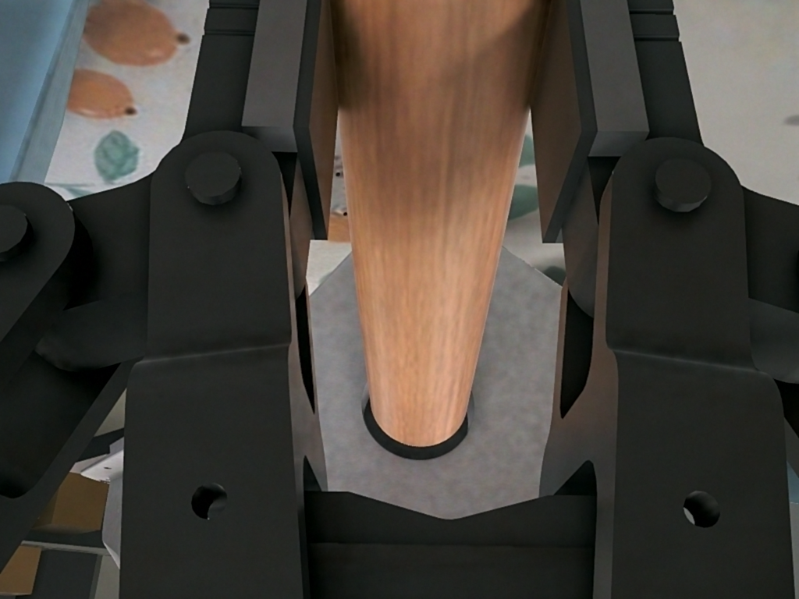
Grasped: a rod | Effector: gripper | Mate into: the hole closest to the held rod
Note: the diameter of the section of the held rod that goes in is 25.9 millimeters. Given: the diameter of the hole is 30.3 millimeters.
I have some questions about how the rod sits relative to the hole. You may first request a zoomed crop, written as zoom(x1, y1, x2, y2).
zoom(230, 190, 620, 580)
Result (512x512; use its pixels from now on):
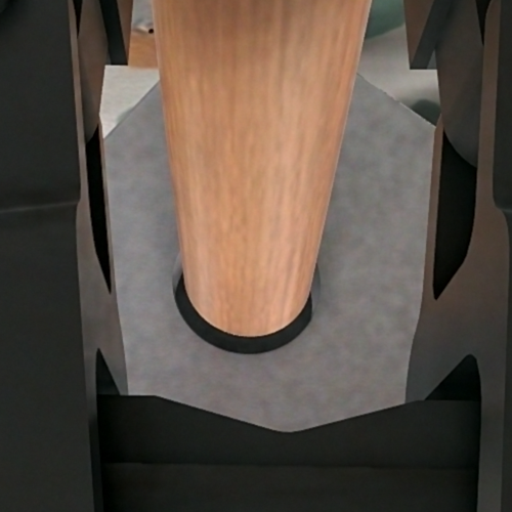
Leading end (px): (247, 276)
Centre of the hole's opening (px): (246, 281)
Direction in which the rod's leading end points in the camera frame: [0.00, 0.53, 0.85]
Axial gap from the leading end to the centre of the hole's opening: 3.8 mm
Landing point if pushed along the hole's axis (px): (246, 282)
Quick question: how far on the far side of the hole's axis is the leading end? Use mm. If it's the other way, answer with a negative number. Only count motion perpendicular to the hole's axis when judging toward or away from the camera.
-0.2
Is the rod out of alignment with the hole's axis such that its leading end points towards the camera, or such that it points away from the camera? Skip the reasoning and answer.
Towards
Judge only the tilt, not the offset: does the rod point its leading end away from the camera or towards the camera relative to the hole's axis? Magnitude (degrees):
7 deg towards
